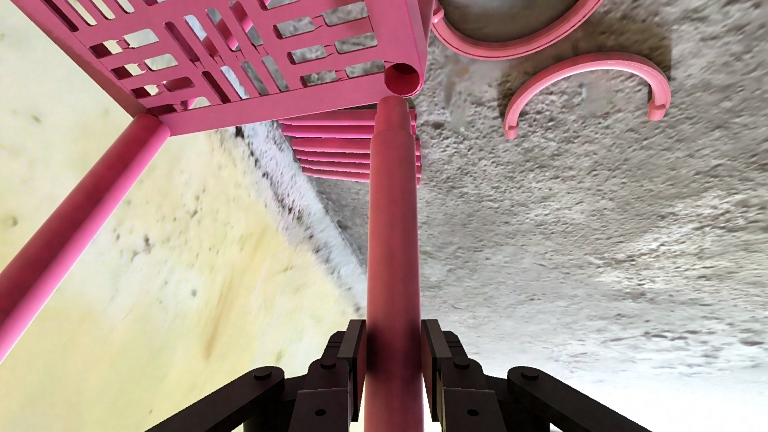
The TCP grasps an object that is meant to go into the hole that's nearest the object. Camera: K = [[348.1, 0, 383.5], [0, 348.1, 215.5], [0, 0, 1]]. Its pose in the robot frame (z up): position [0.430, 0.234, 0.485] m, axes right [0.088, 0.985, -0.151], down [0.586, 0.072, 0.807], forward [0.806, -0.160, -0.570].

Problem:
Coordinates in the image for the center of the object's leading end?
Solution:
(392, 106)
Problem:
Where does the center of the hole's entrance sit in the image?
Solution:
(401, 79)
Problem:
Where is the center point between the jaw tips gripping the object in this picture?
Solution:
(393, 348)
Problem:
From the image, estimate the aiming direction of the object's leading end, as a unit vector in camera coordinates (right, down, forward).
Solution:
[0.01, -0.93, 0.37]
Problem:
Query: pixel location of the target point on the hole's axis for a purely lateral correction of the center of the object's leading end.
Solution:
(398, 96)
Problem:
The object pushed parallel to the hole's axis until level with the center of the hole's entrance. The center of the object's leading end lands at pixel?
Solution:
(396, 89)
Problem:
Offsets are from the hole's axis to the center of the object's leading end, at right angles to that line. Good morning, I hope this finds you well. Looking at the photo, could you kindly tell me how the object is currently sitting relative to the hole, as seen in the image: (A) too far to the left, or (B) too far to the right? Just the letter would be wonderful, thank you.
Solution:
A
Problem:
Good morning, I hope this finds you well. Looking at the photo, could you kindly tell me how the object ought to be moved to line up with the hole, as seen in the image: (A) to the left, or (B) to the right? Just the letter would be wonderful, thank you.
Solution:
B
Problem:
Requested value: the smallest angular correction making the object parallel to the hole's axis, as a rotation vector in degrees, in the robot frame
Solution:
[7, -14, 0]
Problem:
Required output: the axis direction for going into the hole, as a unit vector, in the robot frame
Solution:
[0.00, 0.00, -1.00]
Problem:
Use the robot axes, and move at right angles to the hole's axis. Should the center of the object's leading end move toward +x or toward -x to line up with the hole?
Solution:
-x
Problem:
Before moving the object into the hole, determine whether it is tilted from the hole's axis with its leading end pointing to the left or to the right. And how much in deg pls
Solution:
left, 10°
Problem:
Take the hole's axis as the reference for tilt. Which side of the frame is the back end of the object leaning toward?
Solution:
Right
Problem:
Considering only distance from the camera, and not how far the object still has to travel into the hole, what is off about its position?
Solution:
It is too far from the camera
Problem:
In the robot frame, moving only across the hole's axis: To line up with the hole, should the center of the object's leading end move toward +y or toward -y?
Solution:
+y
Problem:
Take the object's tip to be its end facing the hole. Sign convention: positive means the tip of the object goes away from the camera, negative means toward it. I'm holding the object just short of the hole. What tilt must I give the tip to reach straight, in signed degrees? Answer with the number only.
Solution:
12
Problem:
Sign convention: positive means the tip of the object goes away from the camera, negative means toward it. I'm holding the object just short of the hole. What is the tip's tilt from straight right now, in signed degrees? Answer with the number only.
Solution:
-12
